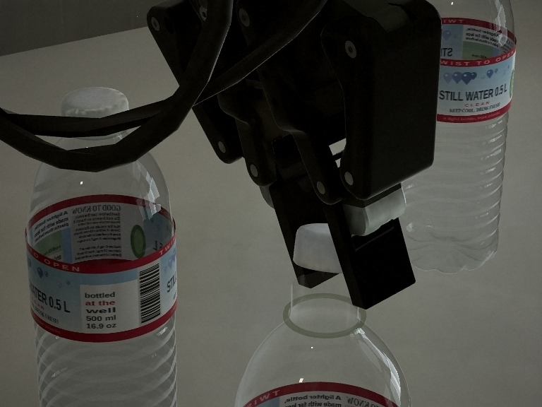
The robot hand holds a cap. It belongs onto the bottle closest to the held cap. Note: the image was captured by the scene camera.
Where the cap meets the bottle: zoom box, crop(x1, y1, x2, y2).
crop(270, 210, 430, 370)
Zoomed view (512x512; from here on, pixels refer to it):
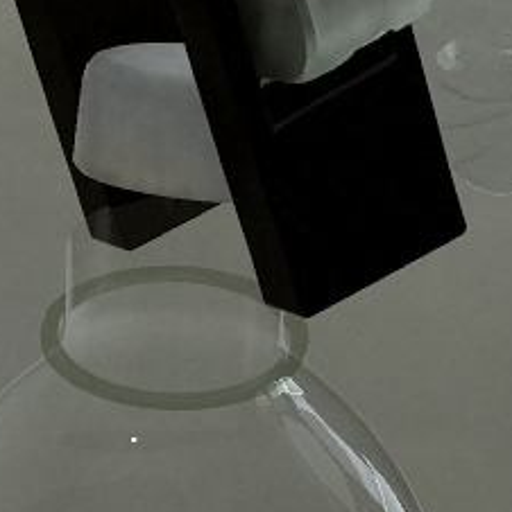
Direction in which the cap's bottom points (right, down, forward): [-0.08, 0.99, 0.15]

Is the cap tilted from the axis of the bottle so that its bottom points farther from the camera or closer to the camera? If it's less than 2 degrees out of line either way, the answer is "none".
Closer

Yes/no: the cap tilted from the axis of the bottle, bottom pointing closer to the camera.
Yes
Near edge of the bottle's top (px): (174, 306)

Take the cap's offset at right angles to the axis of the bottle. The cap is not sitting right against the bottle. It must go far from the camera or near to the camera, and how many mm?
Near to the camera, by 0.9 mm.

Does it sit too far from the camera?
Yes.
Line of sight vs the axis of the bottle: 60 degrees
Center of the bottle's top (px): (176, 249)
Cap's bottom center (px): (212, 176)

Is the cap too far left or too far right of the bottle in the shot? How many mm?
Right, 3.4 mm
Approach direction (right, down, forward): [0.00, 0.89, 0.46]
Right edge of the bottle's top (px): (287, 252)
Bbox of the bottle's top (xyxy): [66, 195, 286, 305]
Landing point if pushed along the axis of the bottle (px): (210, 245)
